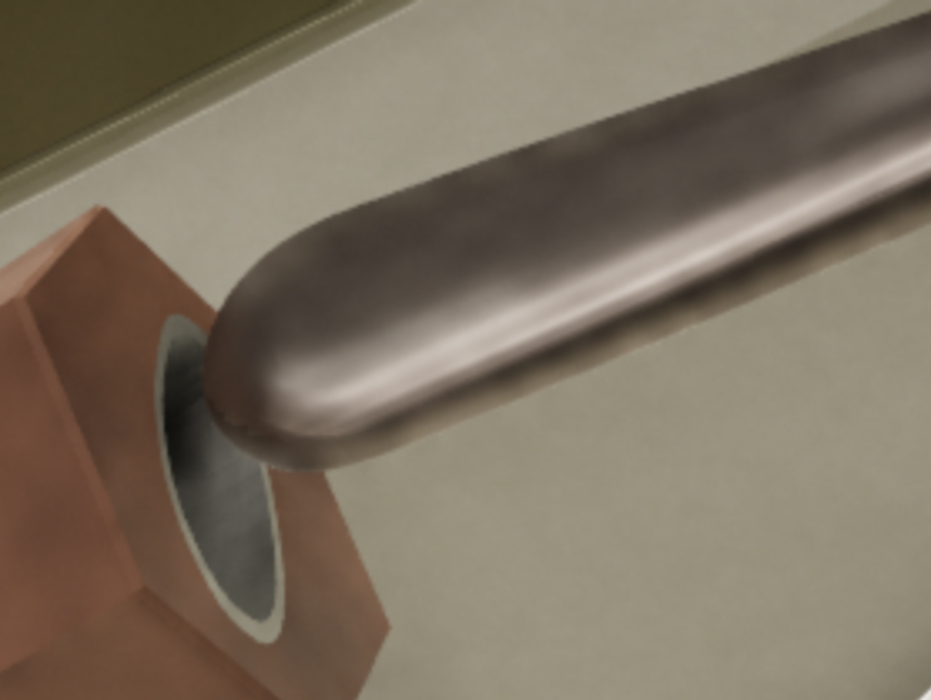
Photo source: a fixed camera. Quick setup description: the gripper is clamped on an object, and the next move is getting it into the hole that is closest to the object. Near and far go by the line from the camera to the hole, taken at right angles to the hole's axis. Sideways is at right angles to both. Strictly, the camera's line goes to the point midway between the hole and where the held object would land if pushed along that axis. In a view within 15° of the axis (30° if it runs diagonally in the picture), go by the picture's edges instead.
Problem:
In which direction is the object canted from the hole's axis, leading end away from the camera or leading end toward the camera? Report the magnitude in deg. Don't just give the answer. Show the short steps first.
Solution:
If it were straight, the object would be seen about 69° from end-on
It's seen about 74° from end-on
Its rear end leans 74 - 69 = 5° away from the camera, so its leading end points toward the camera
Answer: 5 degrees toward

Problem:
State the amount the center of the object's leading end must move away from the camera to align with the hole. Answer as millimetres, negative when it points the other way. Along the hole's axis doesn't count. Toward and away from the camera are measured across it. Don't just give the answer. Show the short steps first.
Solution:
Leading end at (205, 393), hole at (217, 470)
Gap along the axis ≈ 2.7 mm
Pushed straight in, it lands at (167, 417)
Its miss has a component of 15.9 px toward the camera
Scale that way ≈ 6.45 px/mm
Offset = 15.9 / 6.45 = 2.5 mm
Answer: 2.5

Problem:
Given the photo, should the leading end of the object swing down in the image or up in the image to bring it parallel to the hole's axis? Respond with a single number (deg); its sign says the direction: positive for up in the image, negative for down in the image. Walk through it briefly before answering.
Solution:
Leading end at (205, 393)
30 mm back along its center line: (717, 188)
If it were straight, that would be at (668, 104)
The difference has a component of 96.6 px down in the image
At about 19.08 px/mm, that's 96.6 / 19.08 = 5.1 mm
Its rear end leans asin(5.1 / 30) = 10° that way, so its leading end points up in the image
Answer: -10

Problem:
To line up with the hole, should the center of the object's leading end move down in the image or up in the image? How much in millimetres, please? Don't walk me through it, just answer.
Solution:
4.1 mm down
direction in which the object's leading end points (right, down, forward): [-0.86, 0.29, 0.42]
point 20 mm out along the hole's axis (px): (512, 291)
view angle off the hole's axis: 69 degrees
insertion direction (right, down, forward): [-0.75, 0.41, 0.51]
